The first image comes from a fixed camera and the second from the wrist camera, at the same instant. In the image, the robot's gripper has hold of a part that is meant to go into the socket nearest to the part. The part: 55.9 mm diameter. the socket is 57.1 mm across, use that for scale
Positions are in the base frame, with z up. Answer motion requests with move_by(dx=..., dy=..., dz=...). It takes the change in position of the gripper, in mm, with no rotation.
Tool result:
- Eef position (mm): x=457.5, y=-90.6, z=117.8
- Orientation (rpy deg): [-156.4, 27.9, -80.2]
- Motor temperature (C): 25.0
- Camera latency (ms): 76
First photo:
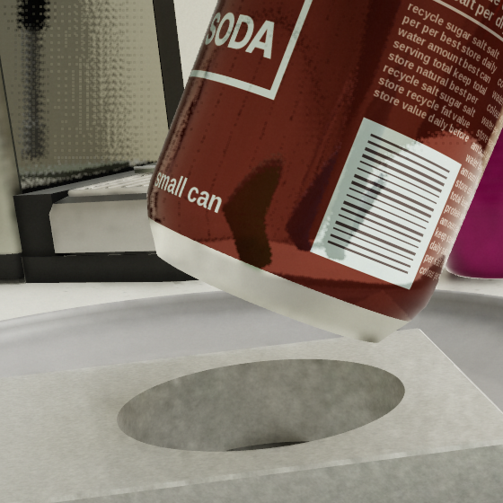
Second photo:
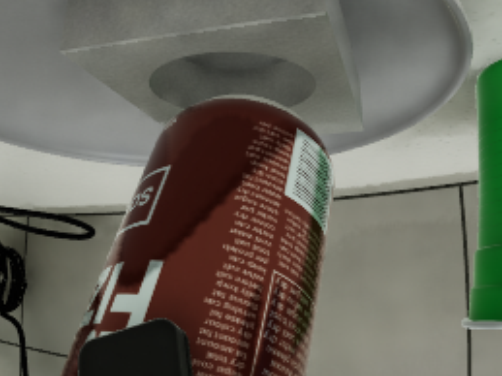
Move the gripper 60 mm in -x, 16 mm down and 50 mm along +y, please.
move_by(dx=-60.0, dy=50.0, dz=-16.0)

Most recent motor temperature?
25.0 C
